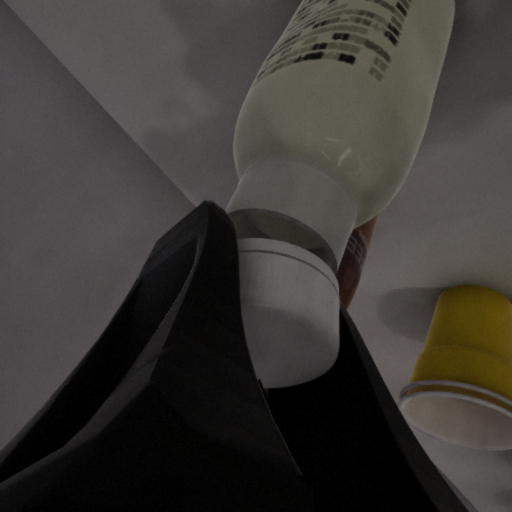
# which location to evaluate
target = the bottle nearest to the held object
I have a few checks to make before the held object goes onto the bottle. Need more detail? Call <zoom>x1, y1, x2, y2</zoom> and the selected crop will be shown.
<zoom>130, 160, 380, 410</zoom>
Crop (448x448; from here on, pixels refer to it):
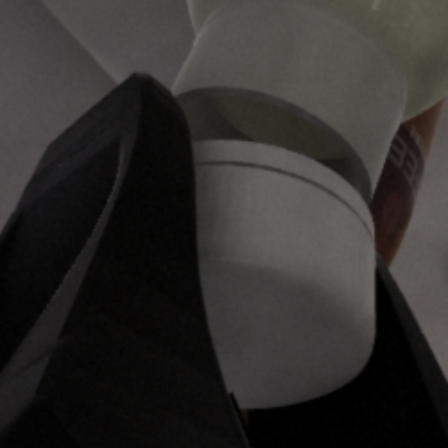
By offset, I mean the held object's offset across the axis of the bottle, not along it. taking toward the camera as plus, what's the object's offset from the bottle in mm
-2.3 mm
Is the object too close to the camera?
No.
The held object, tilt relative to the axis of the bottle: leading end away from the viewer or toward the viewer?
away
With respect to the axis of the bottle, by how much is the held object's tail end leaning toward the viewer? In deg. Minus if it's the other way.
9
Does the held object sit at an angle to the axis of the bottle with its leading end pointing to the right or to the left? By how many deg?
14° left
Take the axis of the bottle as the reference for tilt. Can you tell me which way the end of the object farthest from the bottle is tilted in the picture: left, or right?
Right
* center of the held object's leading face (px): (234, 235)
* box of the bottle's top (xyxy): [153, 86, 372, 237]
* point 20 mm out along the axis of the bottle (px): (210, 282)
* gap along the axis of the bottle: 10.6 mm
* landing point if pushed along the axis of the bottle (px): (259, 178)
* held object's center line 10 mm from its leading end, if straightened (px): (208, 294)
